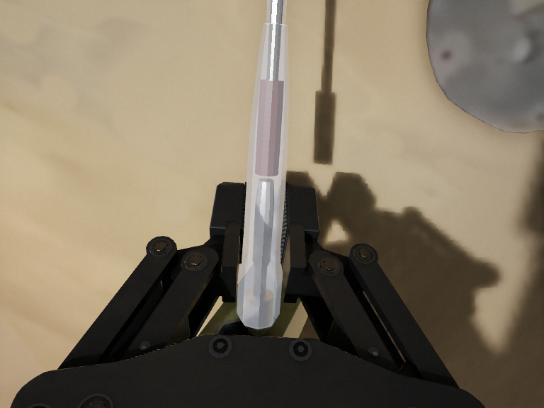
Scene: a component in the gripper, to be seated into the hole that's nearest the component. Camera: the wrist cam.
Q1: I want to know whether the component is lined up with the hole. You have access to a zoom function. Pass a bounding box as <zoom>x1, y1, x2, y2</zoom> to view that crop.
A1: <zoom>160, 198, 370, 408</zoom>
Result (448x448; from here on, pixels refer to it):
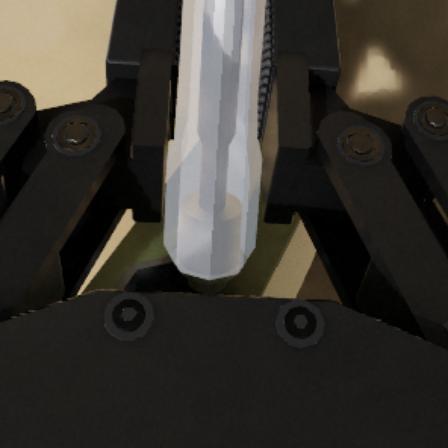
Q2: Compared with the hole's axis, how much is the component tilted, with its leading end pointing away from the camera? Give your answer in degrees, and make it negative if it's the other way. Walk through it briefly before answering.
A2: If it were straight, the component would be seen about 47° from end-on
It's seen about 55° from end-on
Its back end leans 55 - 47 = 8° further from the camera, so its leading end points nearer to the camera
=> -8
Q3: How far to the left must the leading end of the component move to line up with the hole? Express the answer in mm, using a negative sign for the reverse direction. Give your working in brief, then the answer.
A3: Leading end at [207, 284], hole at [169, 296]
Gap along the axis ≈ 0.9 mm
Pushed straight in, it lands at [206, 288]
Its miss has a component of 35.8 px to the right
Scale that way ≈ 6.5 px/mm
Offset = 35.8 / 6.5 = 5.5 mm
=> 5.5
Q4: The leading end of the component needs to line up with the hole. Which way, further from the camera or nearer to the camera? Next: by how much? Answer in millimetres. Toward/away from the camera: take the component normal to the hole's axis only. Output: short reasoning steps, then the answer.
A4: Leading end at [207, 284], hole at [169, 296]
Gap along the axis ≈ 0.9 mm
Pushed straight in, it lands at [206, 288]
Its miss has a component of 11.9 px further from the camera
Scale that way ≈ 4.71 px/mm
Offset = 11.9 / 4.71 = 2.5 mm
=> Nearer, 2.5 mm
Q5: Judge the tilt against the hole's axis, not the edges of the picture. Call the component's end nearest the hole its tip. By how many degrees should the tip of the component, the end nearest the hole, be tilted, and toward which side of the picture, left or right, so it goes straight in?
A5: 3° to the left
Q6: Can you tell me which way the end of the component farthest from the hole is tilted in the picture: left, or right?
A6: Left
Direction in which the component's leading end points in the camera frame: [-0.06, 0.94, 0.32]
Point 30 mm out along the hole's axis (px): [187, 133]
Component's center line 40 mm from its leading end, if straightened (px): [237, 61]
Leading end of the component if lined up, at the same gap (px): [170, 291]
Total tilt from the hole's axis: 8°
